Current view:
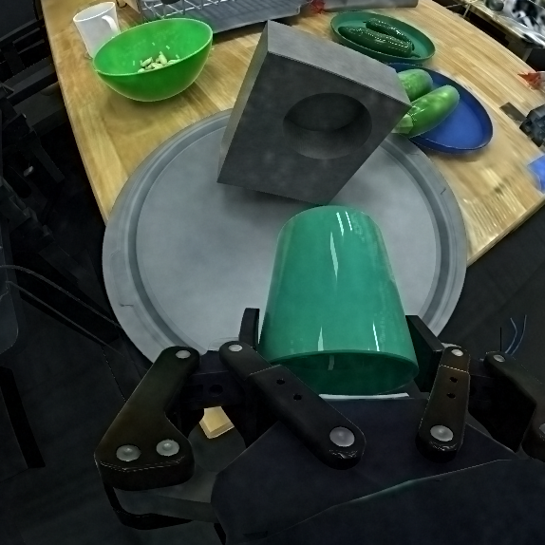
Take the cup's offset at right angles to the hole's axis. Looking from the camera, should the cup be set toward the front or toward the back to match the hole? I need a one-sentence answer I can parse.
It should be set toward the back.
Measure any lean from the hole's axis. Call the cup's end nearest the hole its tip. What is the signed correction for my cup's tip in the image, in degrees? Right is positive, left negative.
-2°
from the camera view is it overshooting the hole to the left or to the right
to the left
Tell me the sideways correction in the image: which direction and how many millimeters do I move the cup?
Right, 7.3 mm
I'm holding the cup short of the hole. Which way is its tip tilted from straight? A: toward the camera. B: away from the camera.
B
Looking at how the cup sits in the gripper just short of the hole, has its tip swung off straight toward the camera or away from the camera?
Its tip has swung 8° away from the camera.
